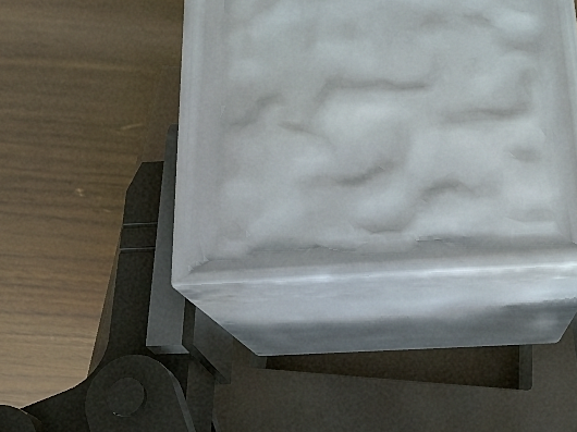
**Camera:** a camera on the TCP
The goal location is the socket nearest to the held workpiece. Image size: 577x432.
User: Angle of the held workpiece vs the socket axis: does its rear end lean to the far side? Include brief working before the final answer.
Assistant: If it were straight, the held workpiece would be seen about 25° from end-on
It's seen about 18° from end-on
Its rear end leans 25 - 18 = 7° to the near side, so its leading end points to the far side
So: No

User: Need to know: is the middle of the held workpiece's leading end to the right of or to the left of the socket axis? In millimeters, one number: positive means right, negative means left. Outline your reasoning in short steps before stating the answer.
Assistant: Leading end at (399, 216), socket at (398, 255)
Gap along the axis ≈ 18.3 mm
Pushed straight in, it lands at (398, 253)
Its miss has a component of 0.6 px right
Scale that way ≈ 4.85 px/mm
Offset = 0.6 / 4.85 = 0.1 mm
So: 0.1

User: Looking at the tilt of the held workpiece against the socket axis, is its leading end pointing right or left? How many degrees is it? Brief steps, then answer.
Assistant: Leading end at (399, 216)
50 mm back along its center line: (376, 99)
If it were straight, that would be at (402, 59)
The difference has a component of 24.8 px left
At about 7.41 px/mm, that's 24.8 / 7.41 = 3.3 mm
Its rear end leans asin(3.3 / 50) = 4° that way, so its leading end points right
So: Right, 4°

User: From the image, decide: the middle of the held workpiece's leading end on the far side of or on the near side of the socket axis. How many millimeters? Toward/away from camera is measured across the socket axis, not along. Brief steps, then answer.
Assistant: Leading end at (399, 216), socket at (398, 255)
Gap along the axis ≈ 18.3 mm
Pushed straight in, it lands at (398, 253)
Its miss has a component of 2.0 px to the far side
Scale that way ≈ 4.47 px/mm
Offset = 2.0 / 4.47 = 0.4 mm
So: Far side, 0.4 mm

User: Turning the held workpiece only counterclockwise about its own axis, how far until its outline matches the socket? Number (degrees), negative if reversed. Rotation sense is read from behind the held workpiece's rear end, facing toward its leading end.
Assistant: -6

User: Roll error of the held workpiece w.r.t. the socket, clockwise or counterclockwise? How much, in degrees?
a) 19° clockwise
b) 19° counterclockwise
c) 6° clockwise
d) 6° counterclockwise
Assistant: d
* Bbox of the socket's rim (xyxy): [248, 139, 533, 390]
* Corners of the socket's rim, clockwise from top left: (282, 139), (533, 154), (532, 390), (248, 367)
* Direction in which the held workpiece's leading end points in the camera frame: [0.11, 0.32, 0.94]
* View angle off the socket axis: 23°
